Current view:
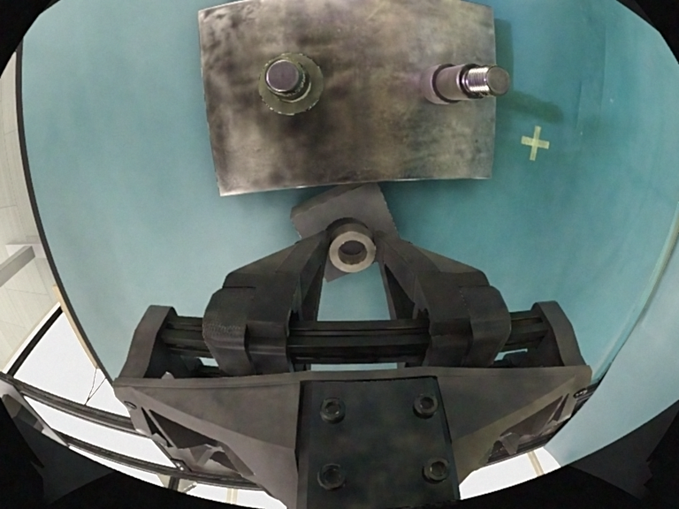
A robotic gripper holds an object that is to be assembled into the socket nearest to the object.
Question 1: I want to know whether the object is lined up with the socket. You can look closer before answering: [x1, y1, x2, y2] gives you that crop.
[300, 180, 400, 280]
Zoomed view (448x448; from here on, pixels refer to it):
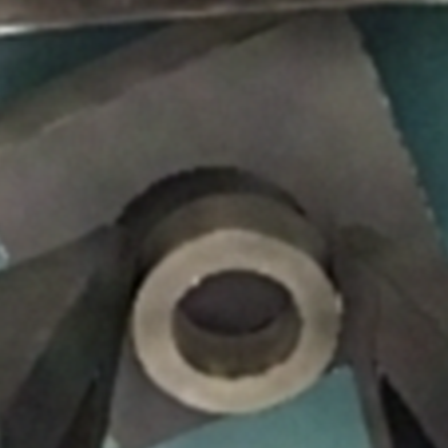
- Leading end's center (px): (233, 283)
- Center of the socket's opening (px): (211, 268)
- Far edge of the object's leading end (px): (252, 366)
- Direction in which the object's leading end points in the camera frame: [-0.01, -0.51, 0.86]
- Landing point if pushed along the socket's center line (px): (228, 264)
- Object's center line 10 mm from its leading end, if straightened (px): (242, 321)
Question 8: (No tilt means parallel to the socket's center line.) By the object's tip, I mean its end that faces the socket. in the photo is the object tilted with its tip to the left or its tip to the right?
right
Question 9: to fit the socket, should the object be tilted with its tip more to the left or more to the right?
left
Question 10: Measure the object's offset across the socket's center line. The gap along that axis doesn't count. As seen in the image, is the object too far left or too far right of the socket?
Too far right
